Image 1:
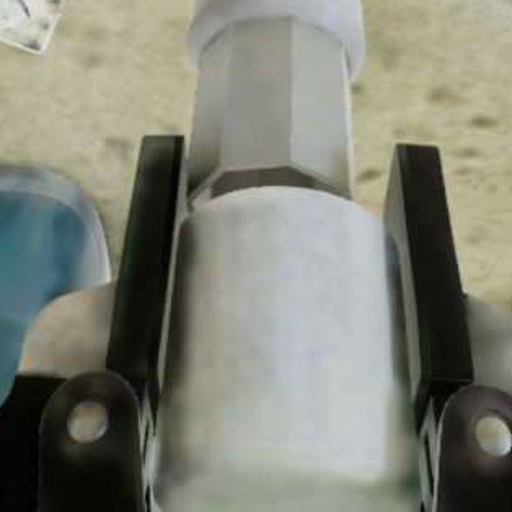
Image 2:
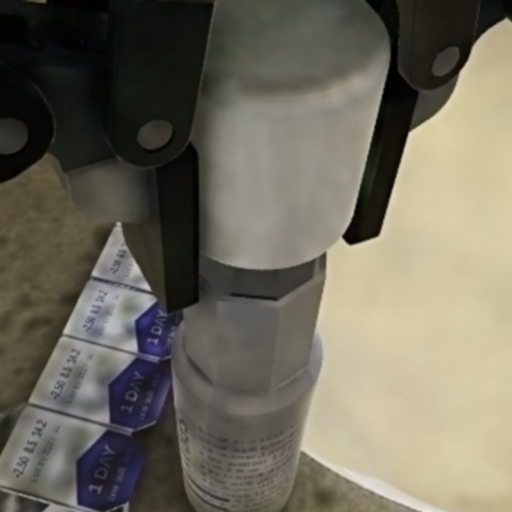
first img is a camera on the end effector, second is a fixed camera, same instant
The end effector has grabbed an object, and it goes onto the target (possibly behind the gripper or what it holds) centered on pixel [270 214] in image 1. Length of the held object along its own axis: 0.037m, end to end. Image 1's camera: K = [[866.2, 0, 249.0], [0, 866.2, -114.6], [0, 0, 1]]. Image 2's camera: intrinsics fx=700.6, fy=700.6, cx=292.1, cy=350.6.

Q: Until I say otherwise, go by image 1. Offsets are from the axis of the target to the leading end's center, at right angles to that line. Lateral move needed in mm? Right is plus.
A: -3 mm
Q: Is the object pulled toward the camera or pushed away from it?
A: pulled
